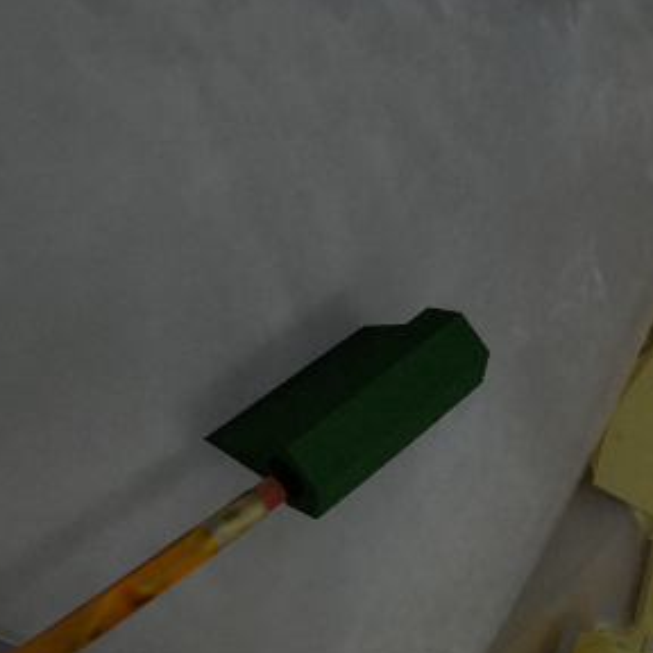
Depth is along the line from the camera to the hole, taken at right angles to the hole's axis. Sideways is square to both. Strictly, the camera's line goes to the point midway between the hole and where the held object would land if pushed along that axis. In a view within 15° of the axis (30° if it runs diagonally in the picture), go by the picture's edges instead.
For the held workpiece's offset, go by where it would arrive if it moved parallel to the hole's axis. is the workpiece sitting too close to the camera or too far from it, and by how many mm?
too far from the camera, 6 mm
